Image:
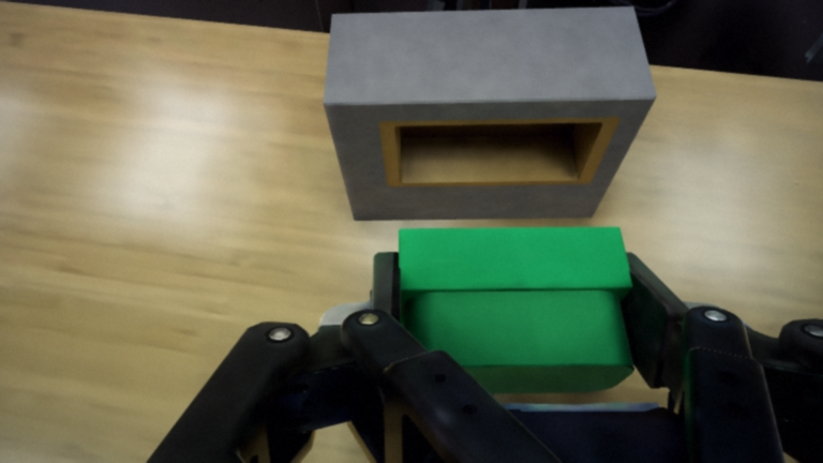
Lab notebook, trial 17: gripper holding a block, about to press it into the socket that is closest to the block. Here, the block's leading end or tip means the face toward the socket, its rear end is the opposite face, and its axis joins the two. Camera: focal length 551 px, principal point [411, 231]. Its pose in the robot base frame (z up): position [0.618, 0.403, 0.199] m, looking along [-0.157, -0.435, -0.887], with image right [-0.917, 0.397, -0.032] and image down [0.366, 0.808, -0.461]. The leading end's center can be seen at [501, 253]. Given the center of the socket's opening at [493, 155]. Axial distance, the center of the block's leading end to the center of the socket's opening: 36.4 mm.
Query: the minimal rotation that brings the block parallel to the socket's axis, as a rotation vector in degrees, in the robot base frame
[-2, 1, -1]
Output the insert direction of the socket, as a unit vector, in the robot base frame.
[-0.40, -0.92, 0.00]
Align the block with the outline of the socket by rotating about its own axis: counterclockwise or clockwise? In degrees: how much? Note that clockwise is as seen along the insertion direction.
3 deg counterclockwise
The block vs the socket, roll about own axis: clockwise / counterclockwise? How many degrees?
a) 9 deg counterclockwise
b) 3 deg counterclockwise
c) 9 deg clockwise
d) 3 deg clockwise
d
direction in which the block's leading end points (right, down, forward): [-0.02, -0.86, 0.50]
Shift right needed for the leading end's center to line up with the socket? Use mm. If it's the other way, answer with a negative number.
-0.3
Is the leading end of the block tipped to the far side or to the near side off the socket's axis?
far side
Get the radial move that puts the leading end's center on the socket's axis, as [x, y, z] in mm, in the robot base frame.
[0.2, -0.1, 0.0]
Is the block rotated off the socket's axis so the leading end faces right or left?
left
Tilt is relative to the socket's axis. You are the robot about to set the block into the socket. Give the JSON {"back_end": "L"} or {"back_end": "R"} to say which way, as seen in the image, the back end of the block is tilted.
{"back_end": "R"}
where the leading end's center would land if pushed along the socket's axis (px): [493, 155]
